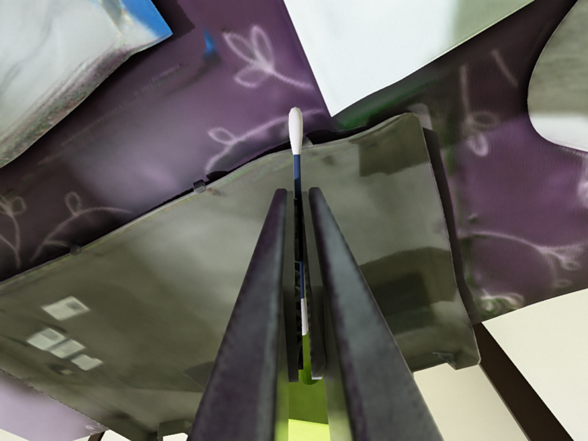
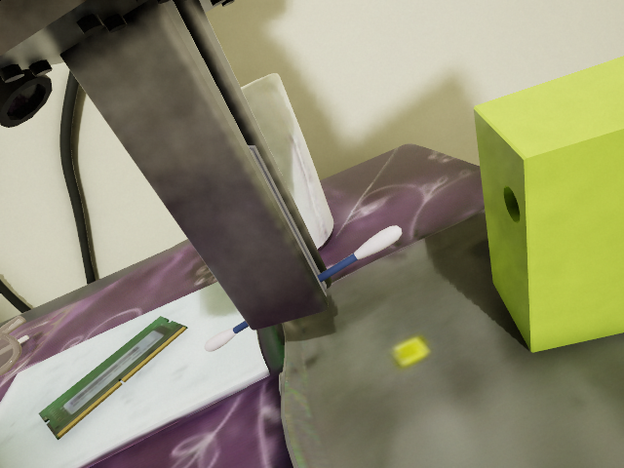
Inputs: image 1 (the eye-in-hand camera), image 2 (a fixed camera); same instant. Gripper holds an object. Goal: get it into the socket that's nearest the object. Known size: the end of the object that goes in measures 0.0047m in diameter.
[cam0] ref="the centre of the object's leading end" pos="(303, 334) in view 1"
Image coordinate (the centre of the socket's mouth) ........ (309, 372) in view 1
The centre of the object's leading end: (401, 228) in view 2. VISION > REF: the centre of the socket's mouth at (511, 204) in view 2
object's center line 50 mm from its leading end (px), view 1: (298, 201)
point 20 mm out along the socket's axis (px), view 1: (304, 344)
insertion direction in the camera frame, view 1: [0.12, 0.86, 0.49]
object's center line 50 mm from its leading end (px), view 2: (268, 310)
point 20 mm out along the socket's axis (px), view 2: (434, 226)
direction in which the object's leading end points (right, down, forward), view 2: [0.76, -0.52, -0.39]
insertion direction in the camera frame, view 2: [0.94, -0.28, -0.19]
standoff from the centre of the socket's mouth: 28.7 mm
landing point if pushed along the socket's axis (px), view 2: (510, 196)
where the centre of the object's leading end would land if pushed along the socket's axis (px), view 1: (310, 377)
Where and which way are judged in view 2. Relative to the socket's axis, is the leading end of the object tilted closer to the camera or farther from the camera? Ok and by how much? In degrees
closer, 14°
